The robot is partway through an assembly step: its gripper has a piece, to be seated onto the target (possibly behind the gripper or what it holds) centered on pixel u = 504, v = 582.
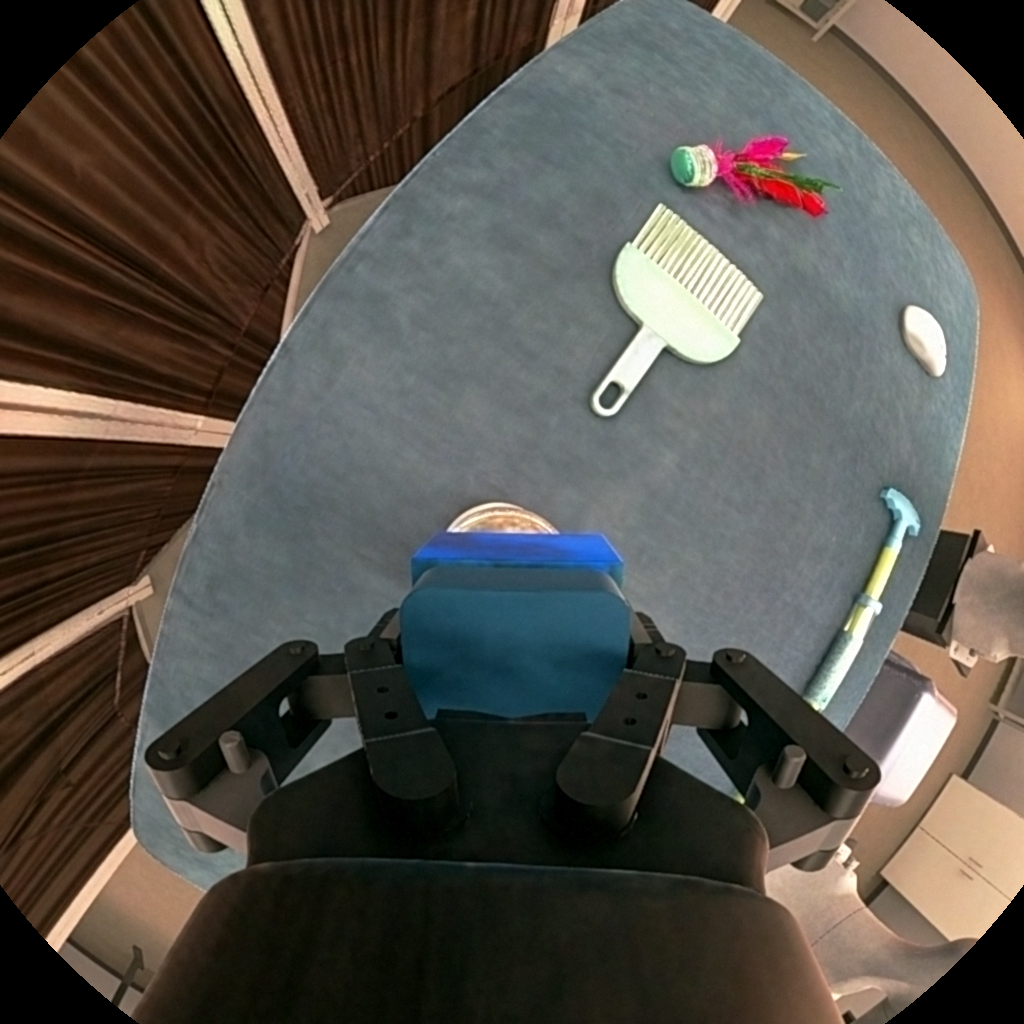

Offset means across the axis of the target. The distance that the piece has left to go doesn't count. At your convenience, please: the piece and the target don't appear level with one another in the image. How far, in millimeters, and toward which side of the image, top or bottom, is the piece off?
Toward the top, 9 mm
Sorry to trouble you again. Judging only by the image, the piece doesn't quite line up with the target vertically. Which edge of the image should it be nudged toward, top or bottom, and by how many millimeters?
Bottom, 9 mm
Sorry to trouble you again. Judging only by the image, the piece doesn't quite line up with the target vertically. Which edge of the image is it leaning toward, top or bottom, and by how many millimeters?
Top, 9 mm
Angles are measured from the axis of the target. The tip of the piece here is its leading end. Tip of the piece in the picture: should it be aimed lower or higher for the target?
lower
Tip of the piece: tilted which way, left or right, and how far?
8.1° to the right
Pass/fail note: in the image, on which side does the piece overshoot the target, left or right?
Left
